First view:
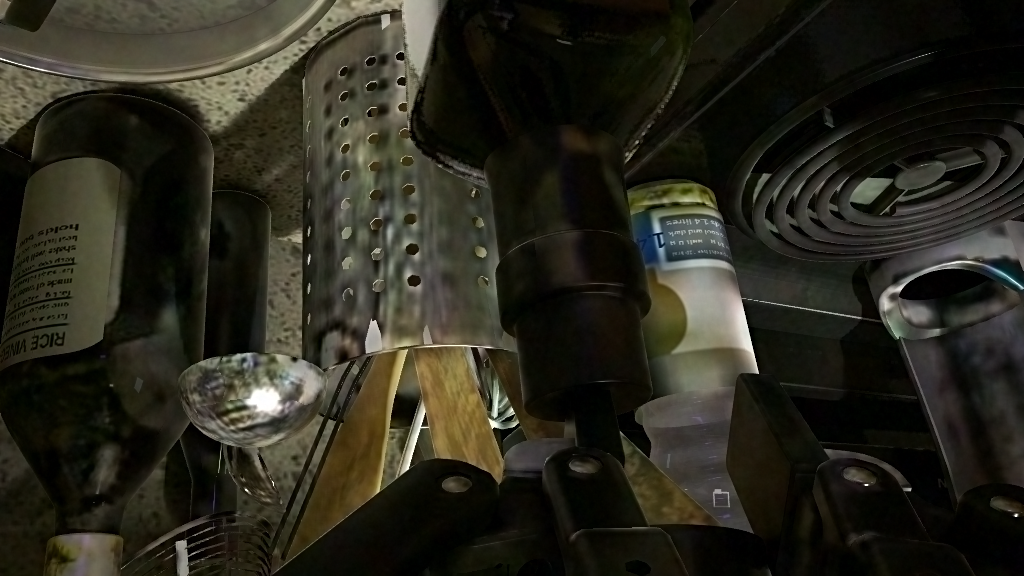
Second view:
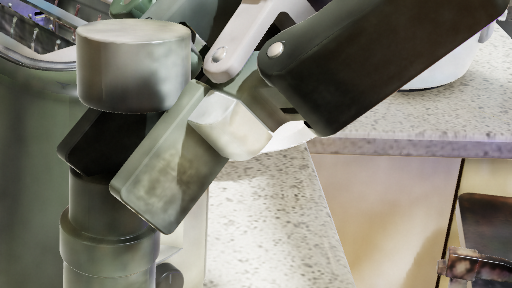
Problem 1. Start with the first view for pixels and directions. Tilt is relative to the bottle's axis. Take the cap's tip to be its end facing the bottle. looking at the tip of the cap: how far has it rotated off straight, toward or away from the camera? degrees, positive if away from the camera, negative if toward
+3.7°
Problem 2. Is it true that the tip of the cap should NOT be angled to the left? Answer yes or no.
no
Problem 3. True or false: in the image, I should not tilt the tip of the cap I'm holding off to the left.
False
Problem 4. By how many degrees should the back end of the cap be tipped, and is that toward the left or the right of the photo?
7.8°, toward the right.
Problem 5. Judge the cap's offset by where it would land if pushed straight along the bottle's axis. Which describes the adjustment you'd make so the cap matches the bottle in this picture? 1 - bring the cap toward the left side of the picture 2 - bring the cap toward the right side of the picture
1
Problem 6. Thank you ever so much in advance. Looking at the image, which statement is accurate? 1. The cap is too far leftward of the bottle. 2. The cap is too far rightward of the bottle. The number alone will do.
2
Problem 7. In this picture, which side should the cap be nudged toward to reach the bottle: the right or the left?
It should be nudged toward the left.
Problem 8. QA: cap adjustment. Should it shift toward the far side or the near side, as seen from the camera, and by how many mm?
Near side, 2.5 mm
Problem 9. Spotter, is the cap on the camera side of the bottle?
No
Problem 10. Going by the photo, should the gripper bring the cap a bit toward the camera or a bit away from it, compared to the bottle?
A bit toward the camera, 2.5 mm.
